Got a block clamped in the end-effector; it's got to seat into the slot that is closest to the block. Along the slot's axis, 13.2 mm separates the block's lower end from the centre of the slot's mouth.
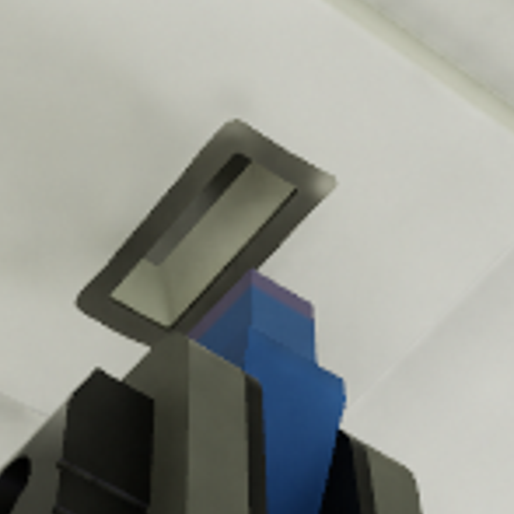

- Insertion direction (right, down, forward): [-0.15, -0.59, 0.79]
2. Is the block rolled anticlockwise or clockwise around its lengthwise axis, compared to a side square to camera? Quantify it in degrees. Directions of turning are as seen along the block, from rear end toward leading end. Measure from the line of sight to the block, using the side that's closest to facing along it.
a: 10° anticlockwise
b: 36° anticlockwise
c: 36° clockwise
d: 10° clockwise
c
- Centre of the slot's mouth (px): (201, 245)
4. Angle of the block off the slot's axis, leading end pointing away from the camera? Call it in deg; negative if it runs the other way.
-1
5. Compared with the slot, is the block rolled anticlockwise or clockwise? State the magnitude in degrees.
2° anticlockwise
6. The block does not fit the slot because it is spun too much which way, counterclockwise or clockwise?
counterclockwise
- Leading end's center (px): (216, 353)
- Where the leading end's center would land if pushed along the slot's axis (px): (198, 263)
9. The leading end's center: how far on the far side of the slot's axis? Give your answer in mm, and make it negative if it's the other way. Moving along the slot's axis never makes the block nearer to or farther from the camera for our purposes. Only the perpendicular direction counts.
+1.9
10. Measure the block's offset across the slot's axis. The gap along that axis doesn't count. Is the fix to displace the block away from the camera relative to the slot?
No
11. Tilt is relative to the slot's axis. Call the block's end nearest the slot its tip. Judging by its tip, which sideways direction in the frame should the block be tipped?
Left
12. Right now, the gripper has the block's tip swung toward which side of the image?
Right
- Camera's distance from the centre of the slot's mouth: 14.1 cm
